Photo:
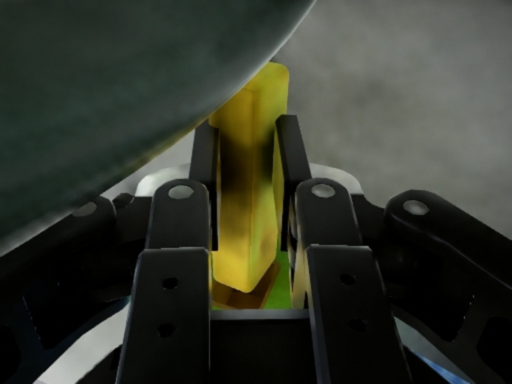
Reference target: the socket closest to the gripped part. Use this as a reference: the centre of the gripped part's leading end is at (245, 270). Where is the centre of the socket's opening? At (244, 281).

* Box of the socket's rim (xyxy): [206, 252, 278, 314]
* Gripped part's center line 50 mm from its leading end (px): (247, 147)
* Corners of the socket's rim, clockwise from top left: (233, 252), (278, 264), (256, 314), (206, 299)
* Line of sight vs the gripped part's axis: 47 degrees
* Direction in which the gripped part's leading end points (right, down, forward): [-0.03, 0.83, 0.55]
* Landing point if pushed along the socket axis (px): (244, 275)
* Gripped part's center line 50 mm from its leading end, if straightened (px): (248, 150)
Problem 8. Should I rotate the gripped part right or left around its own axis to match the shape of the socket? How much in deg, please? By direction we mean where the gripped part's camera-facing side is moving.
Right, 8 degrees
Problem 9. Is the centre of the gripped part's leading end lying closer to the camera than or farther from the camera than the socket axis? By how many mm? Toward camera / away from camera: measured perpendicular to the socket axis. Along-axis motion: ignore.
Farther, 3.0 mm
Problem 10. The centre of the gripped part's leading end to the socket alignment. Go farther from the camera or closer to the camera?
Closer
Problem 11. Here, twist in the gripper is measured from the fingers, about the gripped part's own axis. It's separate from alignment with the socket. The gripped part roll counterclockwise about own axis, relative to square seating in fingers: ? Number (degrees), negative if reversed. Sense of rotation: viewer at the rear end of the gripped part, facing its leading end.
-29
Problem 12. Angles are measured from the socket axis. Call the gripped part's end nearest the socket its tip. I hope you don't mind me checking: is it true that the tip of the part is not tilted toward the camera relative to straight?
No
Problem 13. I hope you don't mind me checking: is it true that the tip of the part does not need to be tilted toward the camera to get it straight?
Yes
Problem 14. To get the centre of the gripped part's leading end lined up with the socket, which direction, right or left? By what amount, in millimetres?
Left, 0.2 mm
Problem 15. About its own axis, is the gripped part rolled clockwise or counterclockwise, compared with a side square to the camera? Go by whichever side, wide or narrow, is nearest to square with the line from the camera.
Clockwise
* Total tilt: 2 degrees
